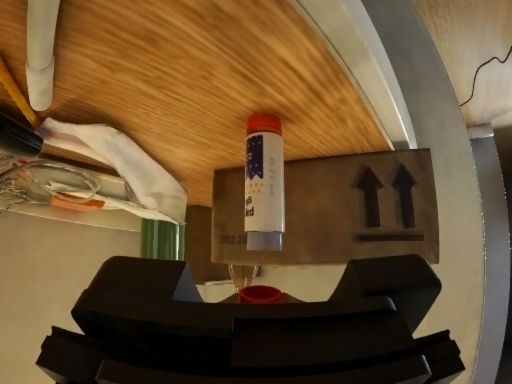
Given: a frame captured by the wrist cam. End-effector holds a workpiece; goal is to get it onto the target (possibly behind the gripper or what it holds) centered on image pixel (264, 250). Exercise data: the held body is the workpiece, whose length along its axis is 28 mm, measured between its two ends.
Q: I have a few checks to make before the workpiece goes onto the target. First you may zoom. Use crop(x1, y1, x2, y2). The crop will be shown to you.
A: crop(220, 220, 320, 320)
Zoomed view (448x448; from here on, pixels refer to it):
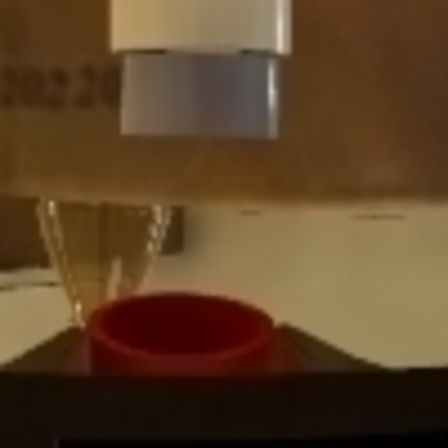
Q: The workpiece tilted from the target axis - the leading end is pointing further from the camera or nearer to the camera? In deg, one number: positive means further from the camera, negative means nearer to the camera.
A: -12
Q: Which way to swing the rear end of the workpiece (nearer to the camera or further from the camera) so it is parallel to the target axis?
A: nearer
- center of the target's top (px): [200, 136]
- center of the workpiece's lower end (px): [180, 323]
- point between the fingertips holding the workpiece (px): [170, 349]
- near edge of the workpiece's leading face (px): [179, 359]
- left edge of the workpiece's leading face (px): [85, 319]
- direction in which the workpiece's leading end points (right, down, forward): [0.02, -1.00, 0.02]
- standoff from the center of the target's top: 27 mm
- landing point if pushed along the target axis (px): [184, 136]
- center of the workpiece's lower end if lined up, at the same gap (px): [195, 324]
